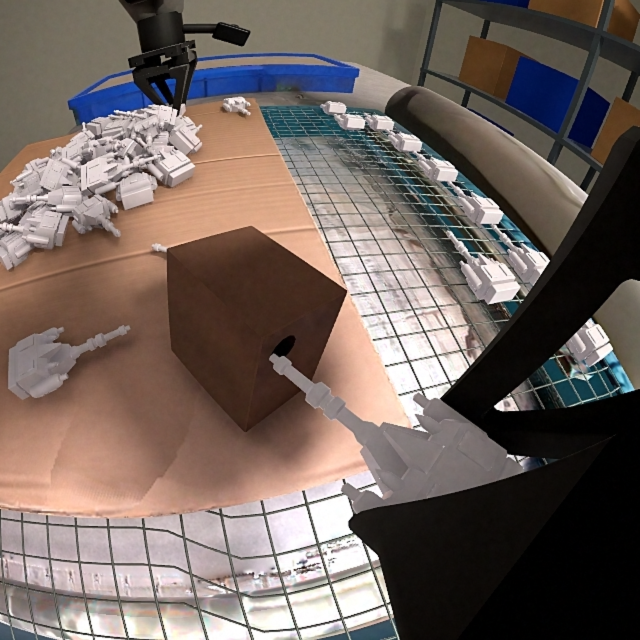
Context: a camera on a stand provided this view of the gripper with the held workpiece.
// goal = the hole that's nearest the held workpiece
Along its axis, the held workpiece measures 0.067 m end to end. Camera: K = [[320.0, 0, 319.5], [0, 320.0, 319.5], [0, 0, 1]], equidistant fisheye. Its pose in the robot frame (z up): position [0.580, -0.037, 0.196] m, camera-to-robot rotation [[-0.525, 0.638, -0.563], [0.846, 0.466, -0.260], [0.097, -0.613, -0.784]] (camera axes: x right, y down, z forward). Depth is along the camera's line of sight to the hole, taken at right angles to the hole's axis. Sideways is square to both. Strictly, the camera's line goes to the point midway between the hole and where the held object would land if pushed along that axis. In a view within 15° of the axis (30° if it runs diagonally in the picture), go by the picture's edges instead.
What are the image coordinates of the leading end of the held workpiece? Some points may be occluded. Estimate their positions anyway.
[272, 356]
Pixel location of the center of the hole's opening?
[283, 349]
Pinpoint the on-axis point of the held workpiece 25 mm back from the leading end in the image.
[346, 417]
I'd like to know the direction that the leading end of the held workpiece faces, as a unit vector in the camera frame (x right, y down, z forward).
[-0.76, -0.55, 0.35]
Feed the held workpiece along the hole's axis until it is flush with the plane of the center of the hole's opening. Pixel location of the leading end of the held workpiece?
[268, 353]
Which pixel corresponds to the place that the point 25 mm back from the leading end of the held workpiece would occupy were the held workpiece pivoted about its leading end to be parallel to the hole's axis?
[344, 420]
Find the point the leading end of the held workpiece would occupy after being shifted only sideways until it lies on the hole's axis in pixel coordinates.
[286, 353]
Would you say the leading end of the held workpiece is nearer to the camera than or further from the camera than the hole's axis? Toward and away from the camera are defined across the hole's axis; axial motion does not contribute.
Nearer
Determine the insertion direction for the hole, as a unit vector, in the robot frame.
[-0.18, -0.98, 0.00]
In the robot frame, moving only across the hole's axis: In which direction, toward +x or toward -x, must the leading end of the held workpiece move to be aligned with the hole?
-x
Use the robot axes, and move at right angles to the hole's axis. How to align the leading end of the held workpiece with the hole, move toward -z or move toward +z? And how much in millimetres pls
4 mm -z
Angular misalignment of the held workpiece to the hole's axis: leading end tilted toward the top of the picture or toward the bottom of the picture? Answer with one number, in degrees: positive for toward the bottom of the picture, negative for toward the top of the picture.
1.5
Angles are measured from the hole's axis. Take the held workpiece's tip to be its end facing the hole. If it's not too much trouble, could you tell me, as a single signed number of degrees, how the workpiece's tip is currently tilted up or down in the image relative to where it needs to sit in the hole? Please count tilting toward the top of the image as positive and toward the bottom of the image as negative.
-1.5°
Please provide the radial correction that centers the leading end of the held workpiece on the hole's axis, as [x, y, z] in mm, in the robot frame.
[-5.5, 1.0, -4.3]
